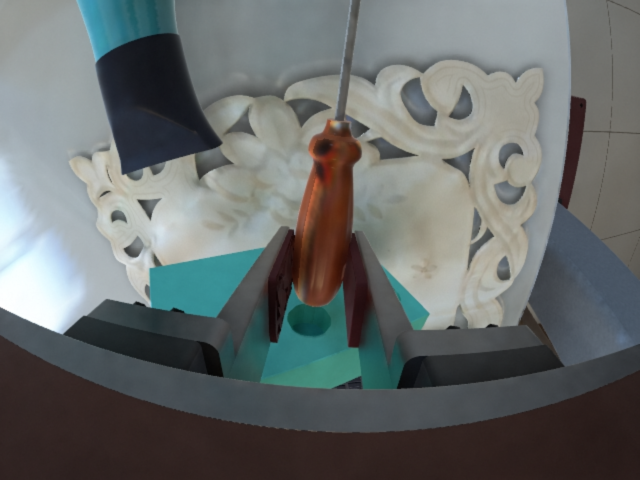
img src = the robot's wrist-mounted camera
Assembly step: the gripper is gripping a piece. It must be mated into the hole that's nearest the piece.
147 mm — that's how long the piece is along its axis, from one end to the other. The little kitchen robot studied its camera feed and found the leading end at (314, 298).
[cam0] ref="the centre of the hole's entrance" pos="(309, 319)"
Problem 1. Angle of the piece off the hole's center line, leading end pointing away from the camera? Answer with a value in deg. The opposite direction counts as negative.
-3
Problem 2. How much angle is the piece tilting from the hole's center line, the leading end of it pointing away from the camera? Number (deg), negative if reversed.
-3
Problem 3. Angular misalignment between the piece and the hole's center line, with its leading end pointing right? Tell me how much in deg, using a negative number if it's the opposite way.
+1
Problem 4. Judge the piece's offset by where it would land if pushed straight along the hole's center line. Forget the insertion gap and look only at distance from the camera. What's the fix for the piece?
Move it away from the camera.
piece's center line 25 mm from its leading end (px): (321, 247)
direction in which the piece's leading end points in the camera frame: [-0.12, 0.86, 0.50]
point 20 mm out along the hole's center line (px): (313, 290)
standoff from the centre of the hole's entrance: 25.8 mm
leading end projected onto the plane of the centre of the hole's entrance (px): (308, 336)
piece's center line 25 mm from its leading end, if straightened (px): (322, 249)
